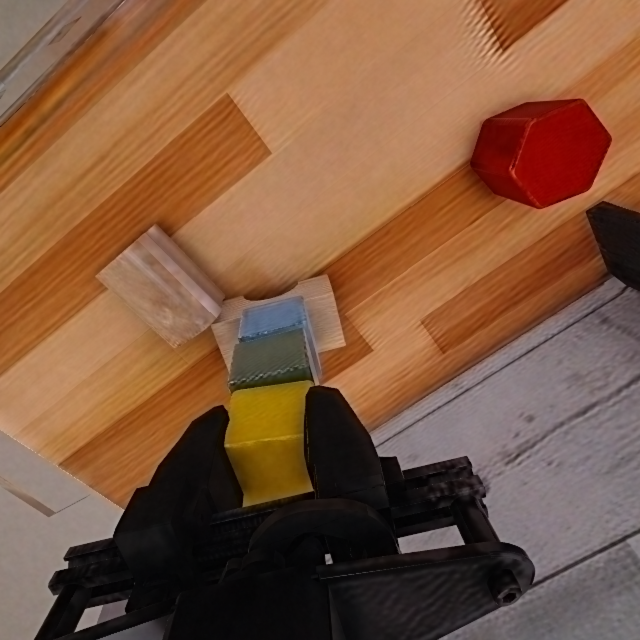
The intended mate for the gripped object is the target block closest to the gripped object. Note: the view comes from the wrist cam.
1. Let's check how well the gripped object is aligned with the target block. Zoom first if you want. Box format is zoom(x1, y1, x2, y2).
zoom(200, 320, 390, 510)
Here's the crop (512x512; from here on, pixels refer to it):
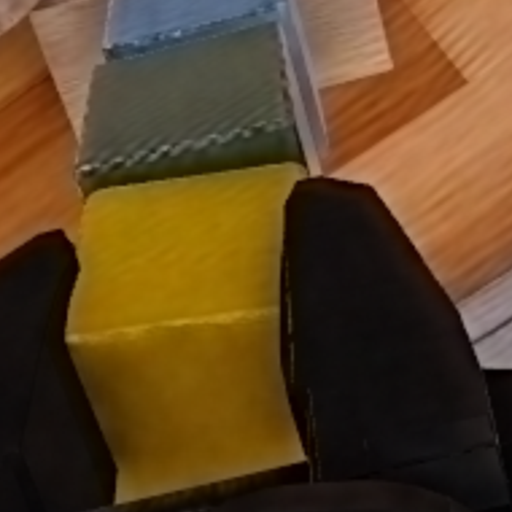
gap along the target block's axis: 0.0012 m
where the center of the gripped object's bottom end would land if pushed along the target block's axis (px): (213,257)
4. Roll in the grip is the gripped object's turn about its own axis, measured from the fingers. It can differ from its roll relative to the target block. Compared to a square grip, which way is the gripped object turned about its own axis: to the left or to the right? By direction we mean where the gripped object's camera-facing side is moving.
right
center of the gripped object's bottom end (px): (213,262)
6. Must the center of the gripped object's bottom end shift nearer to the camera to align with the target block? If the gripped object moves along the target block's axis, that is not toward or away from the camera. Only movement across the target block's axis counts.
yes
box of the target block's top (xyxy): [68, 116, 345, 343]
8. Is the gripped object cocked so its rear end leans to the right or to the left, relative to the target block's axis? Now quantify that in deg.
1° left
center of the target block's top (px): (212,234)
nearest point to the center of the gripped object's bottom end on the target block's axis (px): (212,240)
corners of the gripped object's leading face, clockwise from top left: (86,187), (303,157), (329,332), (129,360)
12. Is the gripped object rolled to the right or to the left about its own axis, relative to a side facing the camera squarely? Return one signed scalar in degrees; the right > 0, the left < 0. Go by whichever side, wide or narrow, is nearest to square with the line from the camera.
-10
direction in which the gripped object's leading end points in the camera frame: [-0.07, -0.42, 0.91]
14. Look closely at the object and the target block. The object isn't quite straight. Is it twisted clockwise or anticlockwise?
clockwise
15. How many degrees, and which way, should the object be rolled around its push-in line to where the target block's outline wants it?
6° counterclockwise.
